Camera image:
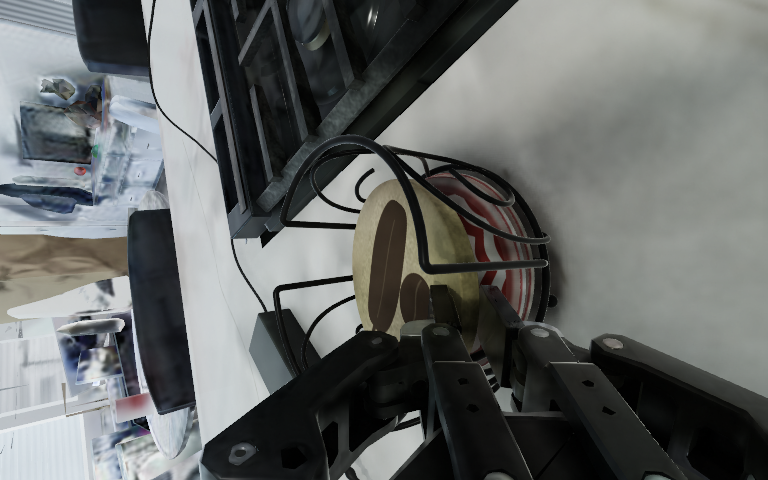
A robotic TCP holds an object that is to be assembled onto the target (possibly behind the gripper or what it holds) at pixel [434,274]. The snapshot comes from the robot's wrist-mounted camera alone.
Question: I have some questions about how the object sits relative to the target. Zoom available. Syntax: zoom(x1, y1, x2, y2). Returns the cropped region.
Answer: zoom(270, 100, 640, 470)
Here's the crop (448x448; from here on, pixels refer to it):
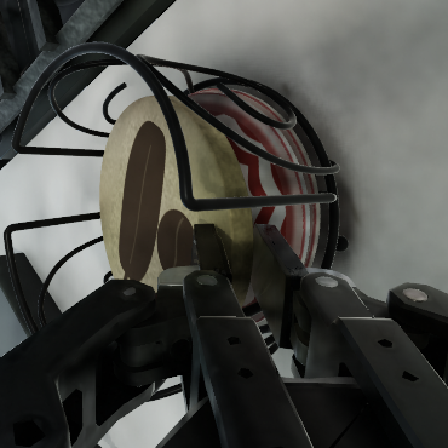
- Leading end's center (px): (171, 218)
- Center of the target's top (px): (199, 211)
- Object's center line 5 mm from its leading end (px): (160, 219)
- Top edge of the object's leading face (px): (154, 99)
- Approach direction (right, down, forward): [0.77, -0.03, 0.64]
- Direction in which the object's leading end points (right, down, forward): [0.87, -0.07, 0.48]
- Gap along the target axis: 16.7 mm
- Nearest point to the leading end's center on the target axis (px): (171, 214)
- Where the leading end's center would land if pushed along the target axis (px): (199, 214)
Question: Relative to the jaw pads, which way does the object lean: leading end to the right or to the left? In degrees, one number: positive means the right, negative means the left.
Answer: 60.9
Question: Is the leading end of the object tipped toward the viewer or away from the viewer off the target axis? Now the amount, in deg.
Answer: Toward, 11.0 degrees
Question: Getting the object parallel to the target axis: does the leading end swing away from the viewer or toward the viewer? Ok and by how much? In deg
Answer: Away, 11.0 degrees
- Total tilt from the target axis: 11.0 degrees
